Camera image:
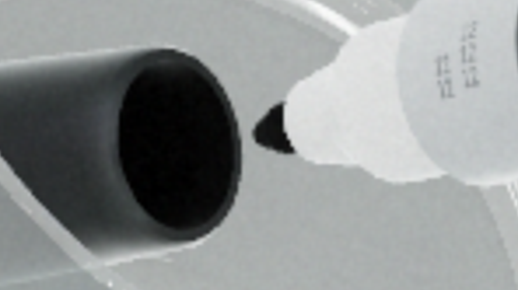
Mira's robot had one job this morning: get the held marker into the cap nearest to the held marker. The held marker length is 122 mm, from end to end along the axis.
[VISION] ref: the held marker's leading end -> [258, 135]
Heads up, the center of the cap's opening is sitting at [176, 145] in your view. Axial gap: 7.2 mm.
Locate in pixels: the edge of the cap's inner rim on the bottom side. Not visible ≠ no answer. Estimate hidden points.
[189, 230]
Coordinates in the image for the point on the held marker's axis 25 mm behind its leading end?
[479, 82]
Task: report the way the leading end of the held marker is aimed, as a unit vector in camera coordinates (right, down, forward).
[-0.68, 0.15, 0.71]
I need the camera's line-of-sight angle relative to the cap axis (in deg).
47.8 degrees
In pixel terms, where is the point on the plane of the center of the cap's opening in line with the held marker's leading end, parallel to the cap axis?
[190, 146]
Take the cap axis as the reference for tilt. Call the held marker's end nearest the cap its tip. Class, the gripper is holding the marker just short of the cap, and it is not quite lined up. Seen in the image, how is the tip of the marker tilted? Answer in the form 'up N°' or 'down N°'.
down 3.0°
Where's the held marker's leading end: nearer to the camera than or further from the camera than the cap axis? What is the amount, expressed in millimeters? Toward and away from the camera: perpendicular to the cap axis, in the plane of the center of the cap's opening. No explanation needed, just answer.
further, 1.6 mm
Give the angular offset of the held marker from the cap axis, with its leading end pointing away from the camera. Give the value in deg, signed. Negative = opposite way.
5.2
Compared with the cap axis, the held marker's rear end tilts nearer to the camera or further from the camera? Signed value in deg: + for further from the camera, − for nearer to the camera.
-5.2
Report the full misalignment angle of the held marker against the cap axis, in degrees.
6.0 degrees
